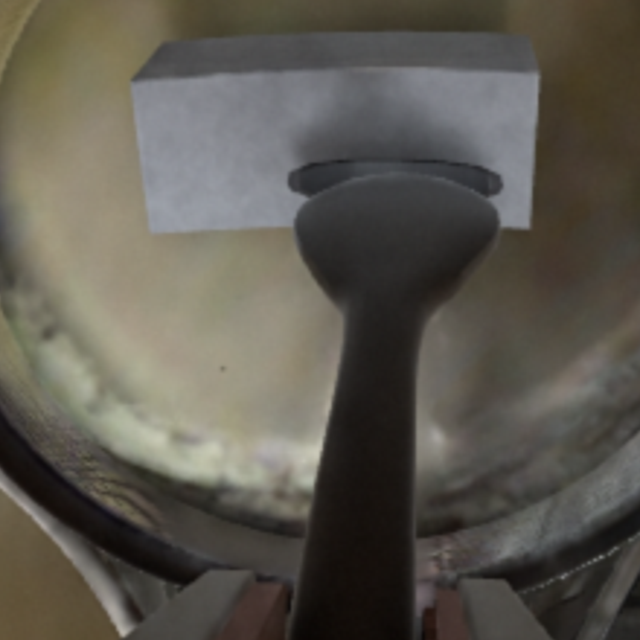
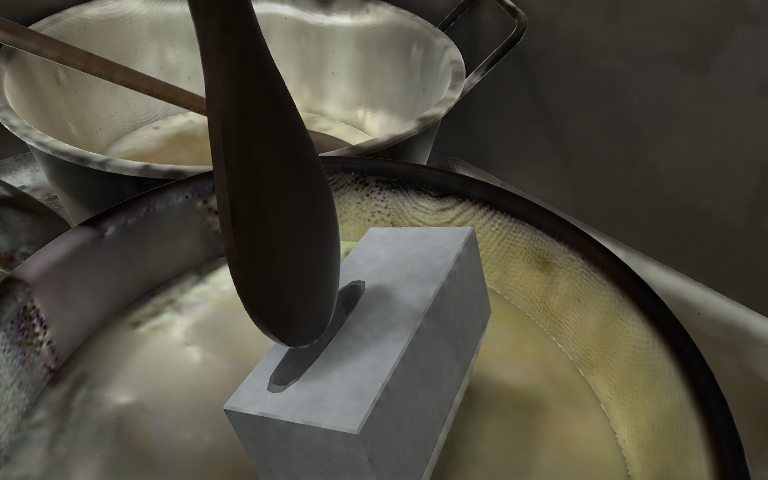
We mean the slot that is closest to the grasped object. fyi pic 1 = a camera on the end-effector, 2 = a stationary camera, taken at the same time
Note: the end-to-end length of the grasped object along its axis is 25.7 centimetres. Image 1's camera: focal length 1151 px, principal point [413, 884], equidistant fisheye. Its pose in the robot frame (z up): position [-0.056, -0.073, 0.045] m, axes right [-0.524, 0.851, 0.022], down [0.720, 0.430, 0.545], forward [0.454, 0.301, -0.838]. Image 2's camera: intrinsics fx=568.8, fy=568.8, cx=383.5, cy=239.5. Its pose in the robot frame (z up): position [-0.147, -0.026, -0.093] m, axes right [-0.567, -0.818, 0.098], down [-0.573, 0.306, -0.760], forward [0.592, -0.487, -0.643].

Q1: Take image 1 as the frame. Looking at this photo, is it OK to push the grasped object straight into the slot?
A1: No. Swing the grasped object's rear end 4.7° away from the camera, pivoting on its leading end. Move the grasped object 2 mm left. Then push it straight in.
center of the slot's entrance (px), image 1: [394, 181]
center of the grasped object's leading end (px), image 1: [402, 182]
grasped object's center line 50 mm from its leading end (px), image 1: [395, 260]
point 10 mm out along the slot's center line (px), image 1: [393, 197]
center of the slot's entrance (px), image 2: [321, 330]
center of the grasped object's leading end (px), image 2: [317, 333]
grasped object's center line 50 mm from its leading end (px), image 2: [261, 152]
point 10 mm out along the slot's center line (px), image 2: [309, 299]
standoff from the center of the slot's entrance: 0 mm
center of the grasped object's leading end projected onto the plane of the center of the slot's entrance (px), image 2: [317, 334]
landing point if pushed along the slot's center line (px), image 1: [402, 181]
